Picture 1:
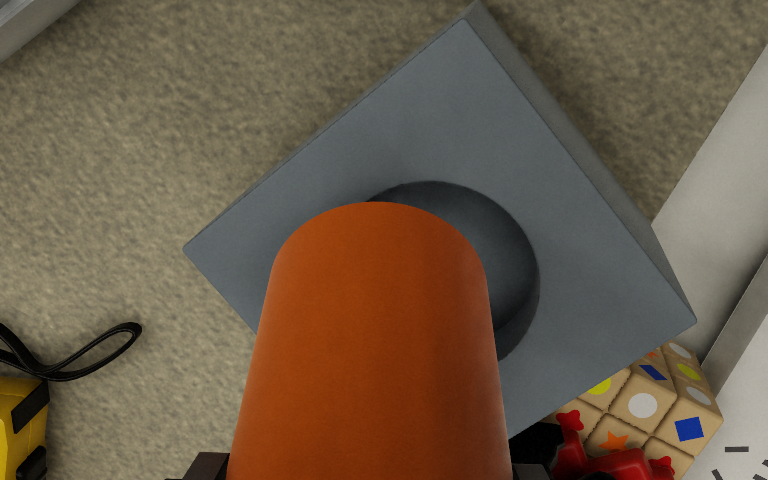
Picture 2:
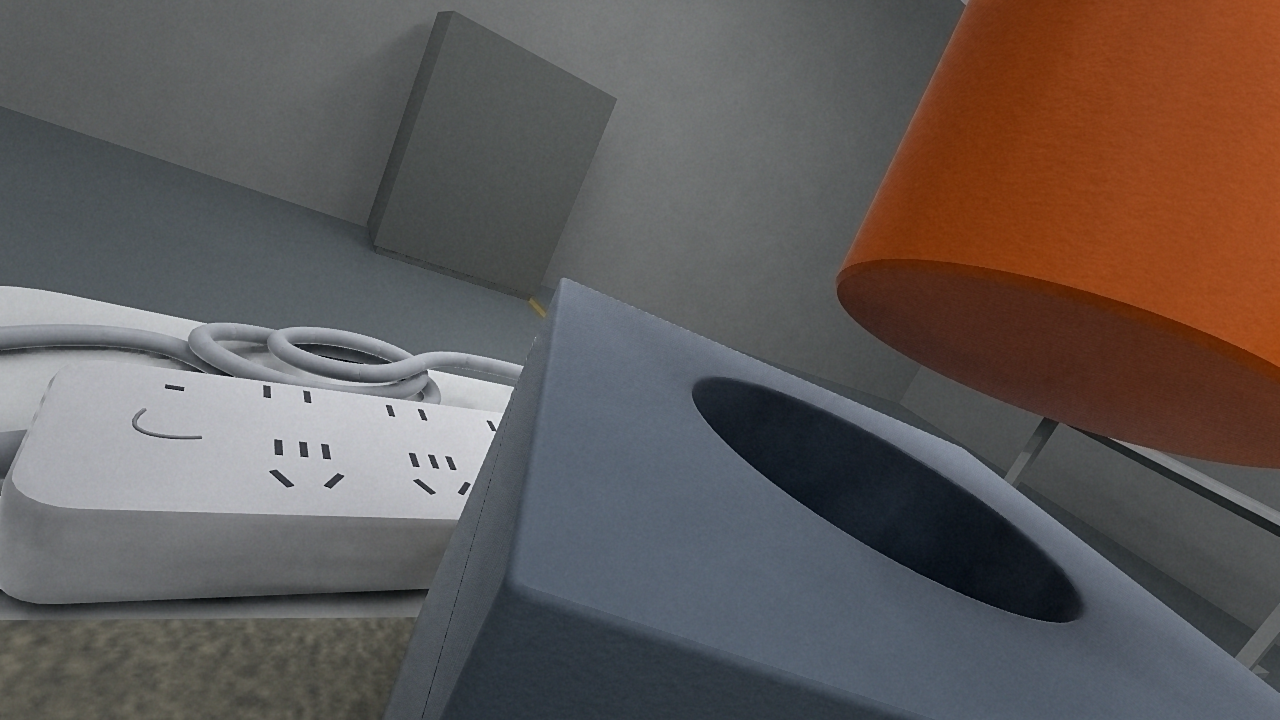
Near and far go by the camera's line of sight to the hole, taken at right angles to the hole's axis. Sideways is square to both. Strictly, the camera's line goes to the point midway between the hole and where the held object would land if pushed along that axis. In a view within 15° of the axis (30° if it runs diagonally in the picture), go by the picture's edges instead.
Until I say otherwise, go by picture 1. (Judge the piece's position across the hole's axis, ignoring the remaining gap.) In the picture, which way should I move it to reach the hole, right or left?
right
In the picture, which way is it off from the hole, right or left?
left
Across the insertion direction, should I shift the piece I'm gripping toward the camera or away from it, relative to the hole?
I should shift it away from the camera.
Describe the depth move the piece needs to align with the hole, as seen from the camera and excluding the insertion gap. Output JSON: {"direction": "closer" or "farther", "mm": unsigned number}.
{"direction": "farther", "mm": 2.8}
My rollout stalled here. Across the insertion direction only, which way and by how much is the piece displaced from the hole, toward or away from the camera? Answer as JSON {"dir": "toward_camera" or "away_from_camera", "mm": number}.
{"dir": "toward_camera", "mm": 2.8}
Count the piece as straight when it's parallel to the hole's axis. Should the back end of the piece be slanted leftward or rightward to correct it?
It should be slanted leftward.
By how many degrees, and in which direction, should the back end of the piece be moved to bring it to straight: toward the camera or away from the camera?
12°, toward the camera
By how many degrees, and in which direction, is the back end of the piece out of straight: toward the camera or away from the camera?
12°, away from the camera
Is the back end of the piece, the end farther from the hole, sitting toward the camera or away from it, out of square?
Away from it
